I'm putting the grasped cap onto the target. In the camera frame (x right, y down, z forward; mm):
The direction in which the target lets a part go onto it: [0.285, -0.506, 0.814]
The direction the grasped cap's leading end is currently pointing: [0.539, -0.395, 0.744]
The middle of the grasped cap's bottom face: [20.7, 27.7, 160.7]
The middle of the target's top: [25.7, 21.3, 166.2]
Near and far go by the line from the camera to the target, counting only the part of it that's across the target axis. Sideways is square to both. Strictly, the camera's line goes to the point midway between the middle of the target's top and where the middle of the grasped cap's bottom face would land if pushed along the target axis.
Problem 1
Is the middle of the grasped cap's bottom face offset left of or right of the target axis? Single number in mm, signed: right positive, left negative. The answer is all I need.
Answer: -2.2

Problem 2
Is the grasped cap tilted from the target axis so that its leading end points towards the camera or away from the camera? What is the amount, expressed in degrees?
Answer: 1° away

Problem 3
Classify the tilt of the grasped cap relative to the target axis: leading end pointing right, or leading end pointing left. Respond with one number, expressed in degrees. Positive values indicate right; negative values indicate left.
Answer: 16

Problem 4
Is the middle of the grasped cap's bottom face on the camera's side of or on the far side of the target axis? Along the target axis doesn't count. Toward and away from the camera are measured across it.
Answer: far side
